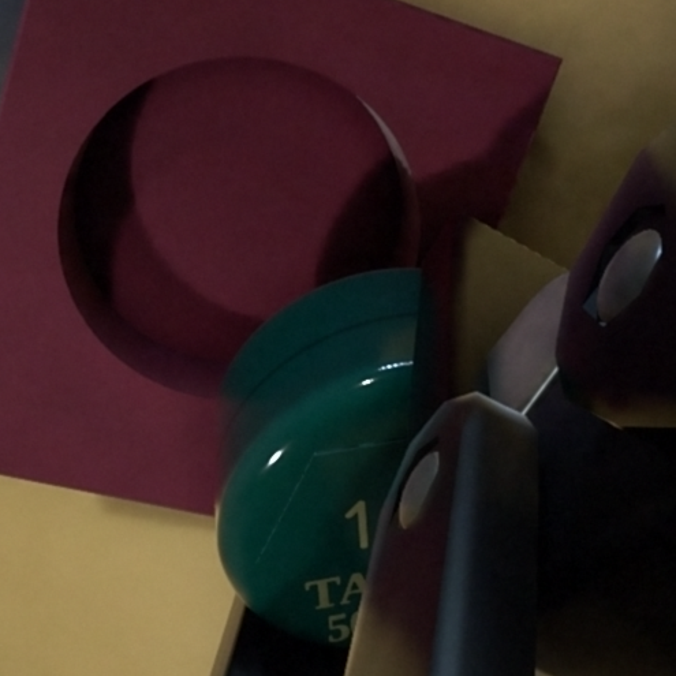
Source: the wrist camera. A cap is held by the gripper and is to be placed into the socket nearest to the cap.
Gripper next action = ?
Swing the cap's tail end 13.9 degrees toward the camera, pivoting on its leading end. Shift the cap 10.5 mm left and 22.2 mm toward the camera. Then push it straight in.

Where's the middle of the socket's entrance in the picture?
(245, 237)

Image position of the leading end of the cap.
(382, 406)

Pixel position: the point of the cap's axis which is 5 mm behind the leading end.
(392, 436)

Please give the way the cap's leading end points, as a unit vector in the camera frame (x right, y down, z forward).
[-0.19, -0.46, 0.87]

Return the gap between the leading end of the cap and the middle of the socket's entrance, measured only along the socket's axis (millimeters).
7.4 mm

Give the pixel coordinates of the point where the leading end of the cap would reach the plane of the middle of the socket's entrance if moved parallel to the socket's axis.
(372, 377)

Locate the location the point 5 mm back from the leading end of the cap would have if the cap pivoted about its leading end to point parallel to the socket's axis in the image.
(390, 428)

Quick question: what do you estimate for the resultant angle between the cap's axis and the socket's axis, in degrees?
13.9 degrees
